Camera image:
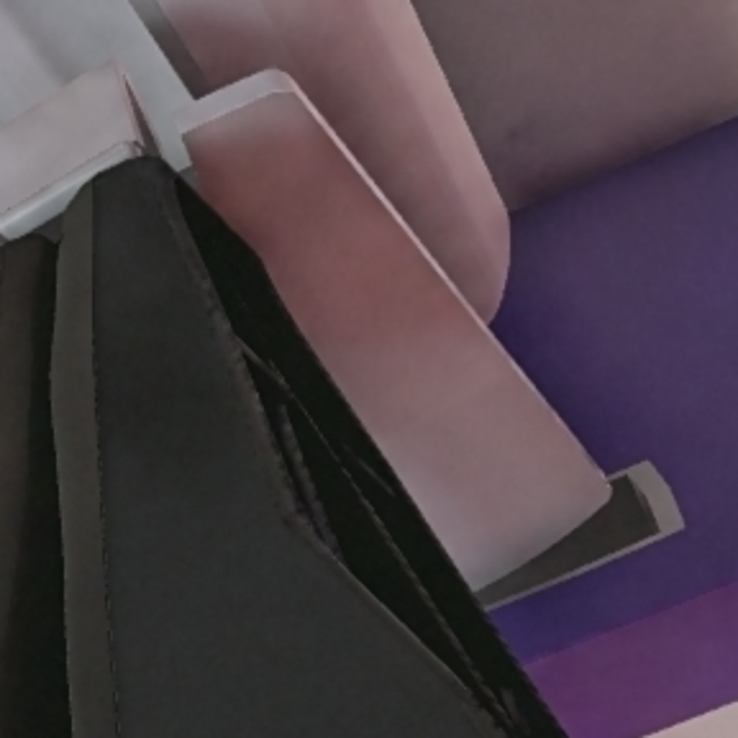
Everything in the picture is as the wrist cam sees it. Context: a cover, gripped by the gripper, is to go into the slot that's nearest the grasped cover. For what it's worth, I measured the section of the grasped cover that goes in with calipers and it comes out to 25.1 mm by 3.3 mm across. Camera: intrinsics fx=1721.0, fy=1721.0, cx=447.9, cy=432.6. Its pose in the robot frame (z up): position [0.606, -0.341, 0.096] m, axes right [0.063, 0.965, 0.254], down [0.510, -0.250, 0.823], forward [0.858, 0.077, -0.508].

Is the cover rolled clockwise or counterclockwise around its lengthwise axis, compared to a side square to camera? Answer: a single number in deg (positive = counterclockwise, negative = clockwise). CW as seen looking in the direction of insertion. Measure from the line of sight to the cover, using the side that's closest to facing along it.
-21
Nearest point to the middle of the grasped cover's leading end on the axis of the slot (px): (488, 564)
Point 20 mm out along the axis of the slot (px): (418, 464)
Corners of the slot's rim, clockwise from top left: (324, 596), (635, 470), (662, 536), (342, 663)
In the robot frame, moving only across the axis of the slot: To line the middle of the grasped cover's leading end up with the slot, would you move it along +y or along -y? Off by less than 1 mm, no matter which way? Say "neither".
neither
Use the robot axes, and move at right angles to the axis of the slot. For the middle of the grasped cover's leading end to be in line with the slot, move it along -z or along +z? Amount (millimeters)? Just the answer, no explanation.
0.4 mm -z
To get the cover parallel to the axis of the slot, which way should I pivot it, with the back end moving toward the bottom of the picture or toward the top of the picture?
Up
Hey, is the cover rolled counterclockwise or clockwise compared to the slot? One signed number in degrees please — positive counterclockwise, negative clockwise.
5
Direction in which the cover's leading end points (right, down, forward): [0.37, 0.39, 0.84]
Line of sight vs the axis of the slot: 27°
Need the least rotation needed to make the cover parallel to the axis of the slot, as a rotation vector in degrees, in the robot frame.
[0, -1, -6]
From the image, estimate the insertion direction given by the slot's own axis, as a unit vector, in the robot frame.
[0.97, 0.22, 0.00]
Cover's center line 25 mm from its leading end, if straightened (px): (393, 437)
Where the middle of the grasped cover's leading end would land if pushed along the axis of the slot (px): (488, 572)
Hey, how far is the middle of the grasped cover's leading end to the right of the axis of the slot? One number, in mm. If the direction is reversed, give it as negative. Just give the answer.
-0.1
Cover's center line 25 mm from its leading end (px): (361, 454)
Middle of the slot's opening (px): (489, 566)
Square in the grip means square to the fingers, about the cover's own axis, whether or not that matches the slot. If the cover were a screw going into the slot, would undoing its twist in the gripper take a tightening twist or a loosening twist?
It would take a tightening twist of 2 degrees.
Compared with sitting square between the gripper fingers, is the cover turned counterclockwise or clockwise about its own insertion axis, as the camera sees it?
Counterclockwise
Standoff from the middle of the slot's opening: 0.5 mm
